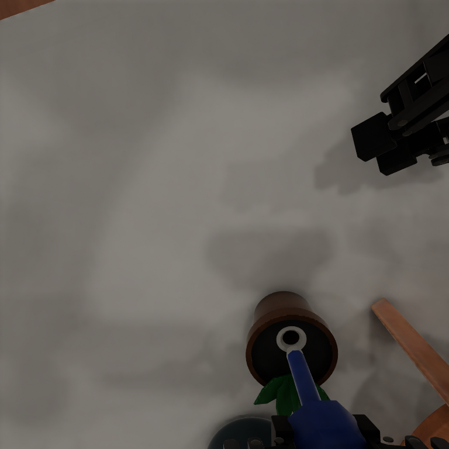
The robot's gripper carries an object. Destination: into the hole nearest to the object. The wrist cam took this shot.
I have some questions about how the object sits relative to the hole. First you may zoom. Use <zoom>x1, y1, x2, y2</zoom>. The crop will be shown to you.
<zoom>260, 280, 360, 380</zoom>
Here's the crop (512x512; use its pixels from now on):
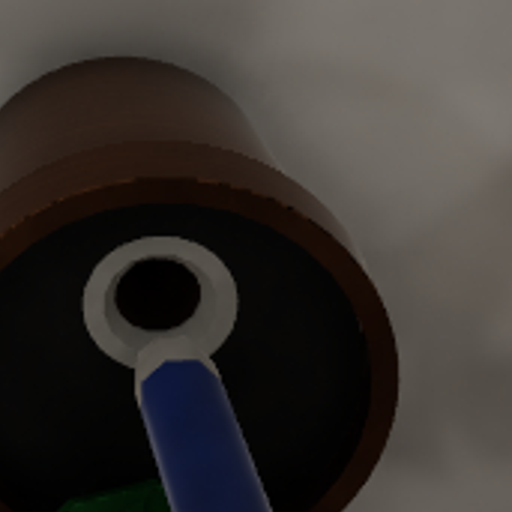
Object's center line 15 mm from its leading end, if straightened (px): (187, 438)
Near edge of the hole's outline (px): (149, 258)
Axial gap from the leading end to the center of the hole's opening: 24.2 mm
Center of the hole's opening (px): (160, 304)
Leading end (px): (169, 364)
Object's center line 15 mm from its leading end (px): (194, 434)
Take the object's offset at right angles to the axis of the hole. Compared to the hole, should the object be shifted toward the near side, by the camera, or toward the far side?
Toward the far side, 7.3 mm.
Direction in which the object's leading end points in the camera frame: [-0.01, -0.22, 0.97]
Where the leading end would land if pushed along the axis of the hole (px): (145, 261)
